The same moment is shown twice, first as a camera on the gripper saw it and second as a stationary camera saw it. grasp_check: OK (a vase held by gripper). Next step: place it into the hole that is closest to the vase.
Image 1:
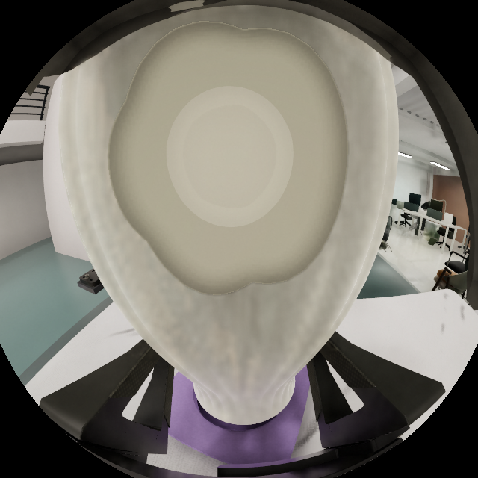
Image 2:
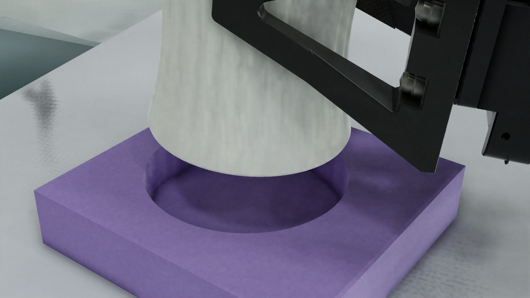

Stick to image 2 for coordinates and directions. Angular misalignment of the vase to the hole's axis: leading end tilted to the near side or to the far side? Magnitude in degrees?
1 degree to the far side
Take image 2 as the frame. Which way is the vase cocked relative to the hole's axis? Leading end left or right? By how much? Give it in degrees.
4 degrees left
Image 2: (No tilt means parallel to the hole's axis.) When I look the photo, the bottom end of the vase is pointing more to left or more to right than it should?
left
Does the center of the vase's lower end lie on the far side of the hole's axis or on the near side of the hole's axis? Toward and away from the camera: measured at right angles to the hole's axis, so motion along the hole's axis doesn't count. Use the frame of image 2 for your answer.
Far side
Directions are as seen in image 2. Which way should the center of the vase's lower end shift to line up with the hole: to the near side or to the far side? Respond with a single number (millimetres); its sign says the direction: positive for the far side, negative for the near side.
-4.1
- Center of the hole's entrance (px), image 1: (239, 388)
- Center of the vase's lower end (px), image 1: (244, 379)
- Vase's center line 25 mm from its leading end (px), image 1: (243, 366)
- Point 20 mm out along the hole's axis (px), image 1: (238, 379)
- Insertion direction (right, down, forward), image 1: [0.04, 0.94, 0.33]
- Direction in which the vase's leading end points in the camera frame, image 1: [0.05, 0.92, 0.39]
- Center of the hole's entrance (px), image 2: (246, 171)
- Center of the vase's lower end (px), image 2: (249, 121)
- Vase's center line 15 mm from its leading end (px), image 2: (252, 87)
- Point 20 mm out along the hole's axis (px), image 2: (246, 127)
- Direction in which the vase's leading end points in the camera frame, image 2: [-0.08, 0.84, 0.53]
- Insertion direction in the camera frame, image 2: [-0.01, 0.86, 0.51]
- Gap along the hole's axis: 20.2 mm
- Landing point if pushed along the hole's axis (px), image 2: (249, 165)
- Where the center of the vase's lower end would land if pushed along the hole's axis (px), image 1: (244, 388)
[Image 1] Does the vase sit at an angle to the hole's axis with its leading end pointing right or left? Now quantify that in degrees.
1 degree right
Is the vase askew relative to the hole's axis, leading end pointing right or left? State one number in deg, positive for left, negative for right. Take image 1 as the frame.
-1
